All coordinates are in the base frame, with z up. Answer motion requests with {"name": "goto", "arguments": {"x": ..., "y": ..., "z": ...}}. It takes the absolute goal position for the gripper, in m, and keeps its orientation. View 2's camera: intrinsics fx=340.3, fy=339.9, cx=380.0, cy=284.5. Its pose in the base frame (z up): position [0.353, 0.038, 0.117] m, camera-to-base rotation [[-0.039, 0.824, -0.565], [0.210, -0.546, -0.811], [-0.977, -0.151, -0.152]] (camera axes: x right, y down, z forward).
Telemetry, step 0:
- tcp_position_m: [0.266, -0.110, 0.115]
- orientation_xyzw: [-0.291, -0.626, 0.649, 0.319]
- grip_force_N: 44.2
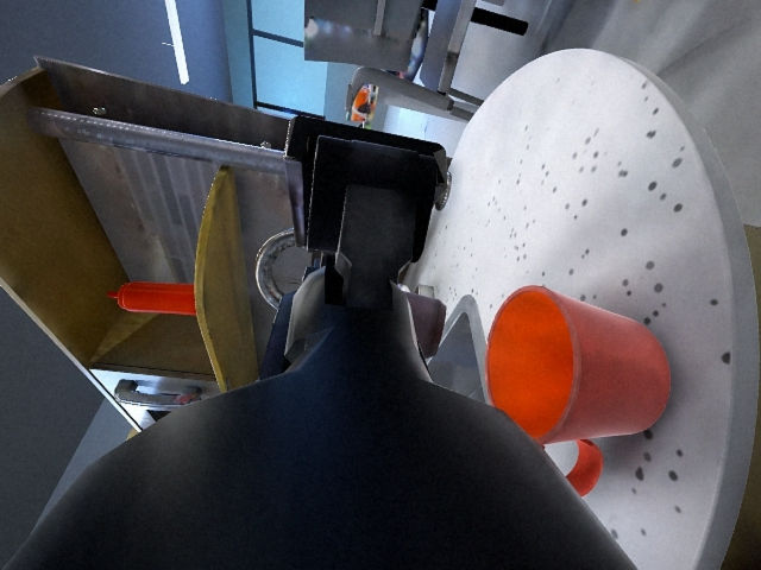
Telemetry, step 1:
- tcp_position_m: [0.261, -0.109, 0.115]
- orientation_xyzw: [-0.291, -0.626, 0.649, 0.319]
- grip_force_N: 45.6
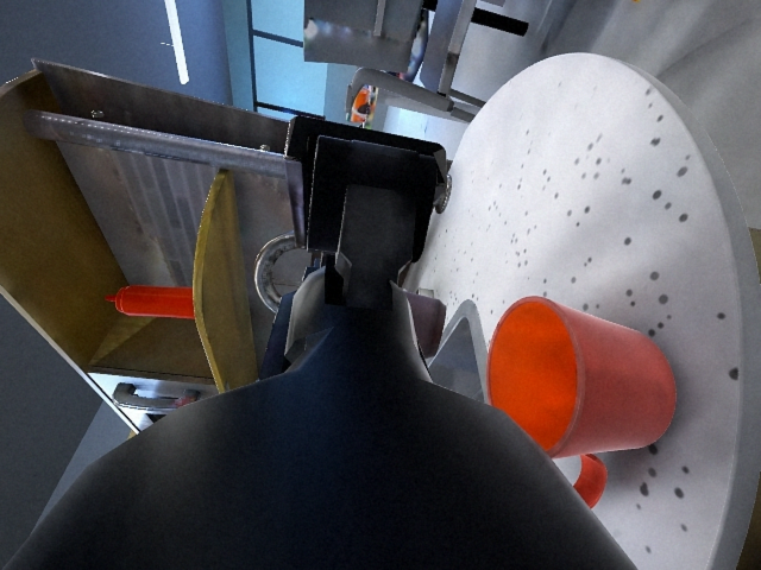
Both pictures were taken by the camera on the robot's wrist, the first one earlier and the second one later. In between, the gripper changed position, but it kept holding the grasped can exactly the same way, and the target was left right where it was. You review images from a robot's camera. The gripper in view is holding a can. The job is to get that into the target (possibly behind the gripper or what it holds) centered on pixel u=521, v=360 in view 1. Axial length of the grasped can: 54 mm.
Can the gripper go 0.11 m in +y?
{"name": "goto", "arguments": {"x": 0.261, "y": 0.001, "z": 0.115}}
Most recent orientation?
[-0.291, -0.626, 0.649, 0.319]
